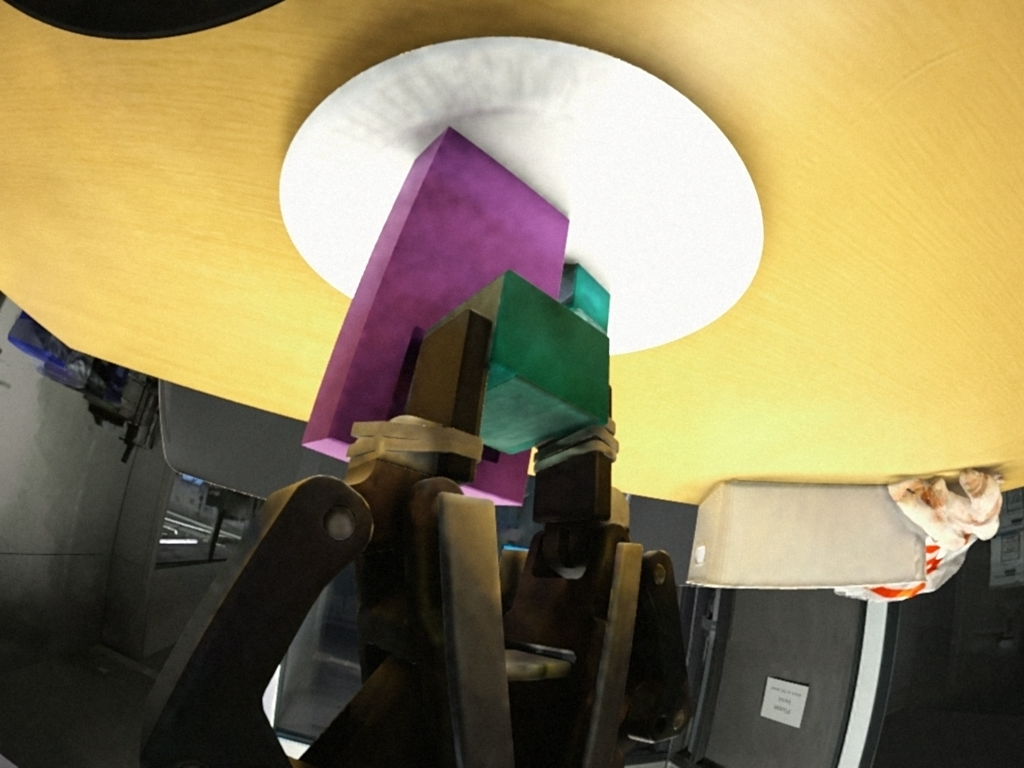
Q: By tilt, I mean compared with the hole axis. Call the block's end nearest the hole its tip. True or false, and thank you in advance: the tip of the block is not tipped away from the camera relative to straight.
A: True
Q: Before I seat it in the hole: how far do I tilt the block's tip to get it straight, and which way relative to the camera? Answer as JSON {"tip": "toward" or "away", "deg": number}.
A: {"tip": "away", "deg": 2}
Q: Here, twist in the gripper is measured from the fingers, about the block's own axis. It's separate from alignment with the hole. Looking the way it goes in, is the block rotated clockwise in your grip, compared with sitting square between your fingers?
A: Yes
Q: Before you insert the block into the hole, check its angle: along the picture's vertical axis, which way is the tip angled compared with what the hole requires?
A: Down
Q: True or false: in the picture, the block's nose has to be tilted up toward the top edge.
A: True
